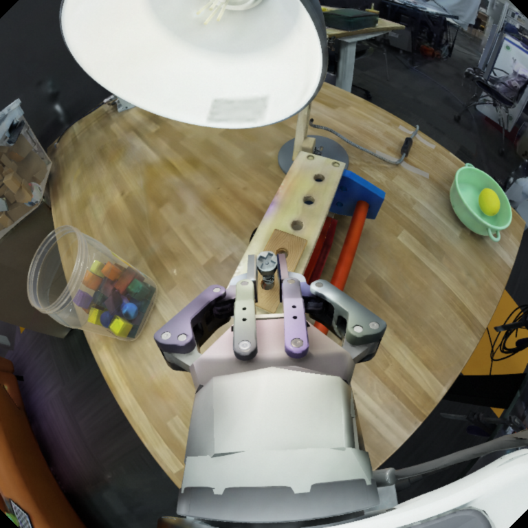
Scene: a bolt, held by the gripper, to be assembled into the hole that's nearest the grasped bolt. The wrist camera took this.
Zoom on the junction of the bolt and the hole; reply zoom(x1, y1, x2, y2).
zoom(200, 240, 300, 340)
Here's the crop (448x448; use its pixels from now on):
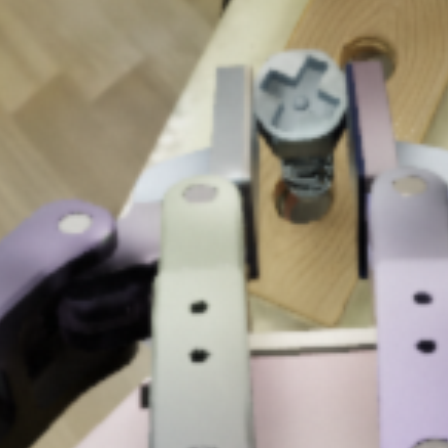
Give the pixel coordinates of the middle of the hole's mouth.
(301, 195)
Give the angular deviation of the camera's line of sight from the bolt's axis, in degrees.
19 degrees
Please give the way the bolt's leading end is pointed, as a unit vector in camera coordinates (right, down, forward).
[0.06, 0.40, 0.92]
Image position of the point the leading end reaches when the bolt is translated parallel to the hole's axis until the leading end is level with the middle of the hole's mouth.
(311, 189)
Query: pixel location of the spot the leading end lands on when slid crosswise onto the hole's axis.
(300, 191)
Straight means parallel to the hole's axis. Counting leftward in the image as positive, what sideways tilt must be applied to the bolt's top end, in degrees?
4°
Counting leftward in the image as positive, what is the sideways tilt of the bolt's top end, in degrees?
-4°
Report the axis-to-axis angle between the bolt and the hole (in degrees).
4 degrees
